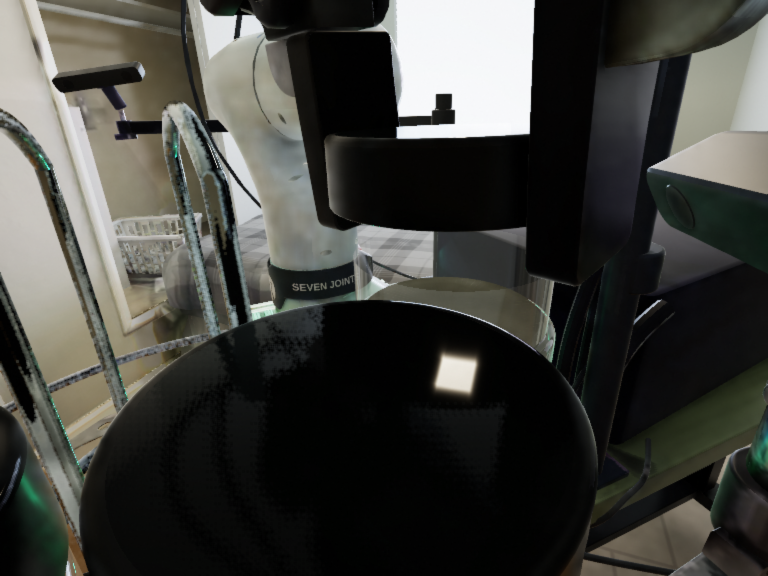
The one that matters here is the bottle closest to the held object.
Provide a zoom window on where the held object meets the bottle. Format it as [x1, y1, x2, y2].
[270, 40, 690, 460]
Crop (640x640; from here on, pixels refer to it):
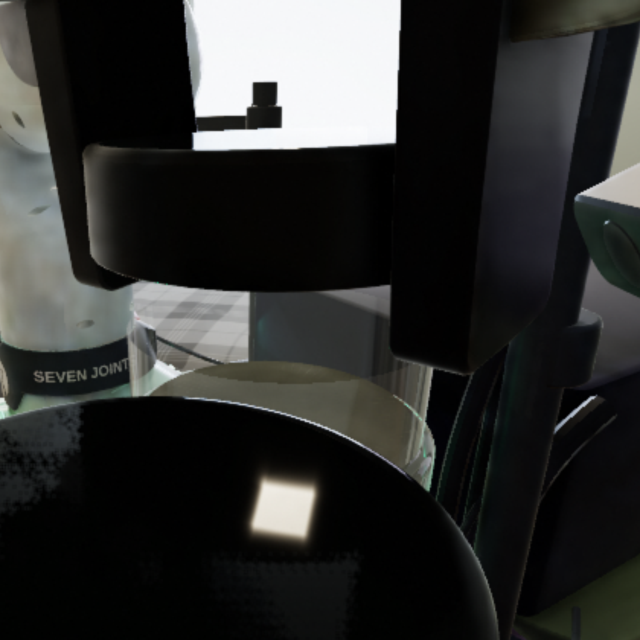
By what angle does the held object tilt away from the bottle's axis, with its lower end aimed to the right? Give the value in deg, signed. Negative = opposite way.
0
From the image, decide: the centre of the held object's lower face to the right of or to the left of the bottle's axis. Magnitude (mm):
0 mm
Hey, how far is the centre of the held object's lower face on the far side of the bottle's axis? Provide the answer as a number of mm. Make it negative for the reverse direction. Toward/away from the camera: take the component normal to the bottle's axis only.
-3
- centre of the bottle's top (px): [272, 408]
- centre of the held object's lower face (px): [274, 243]
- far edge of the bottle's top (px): [273, 359]
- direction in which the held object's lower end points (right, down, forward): [0.04, 0.92, 0.40]
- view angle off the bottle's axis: 64 deg
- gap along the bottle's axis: 24 mm
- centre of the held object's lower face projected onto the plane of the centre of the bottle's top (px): [269, 417]
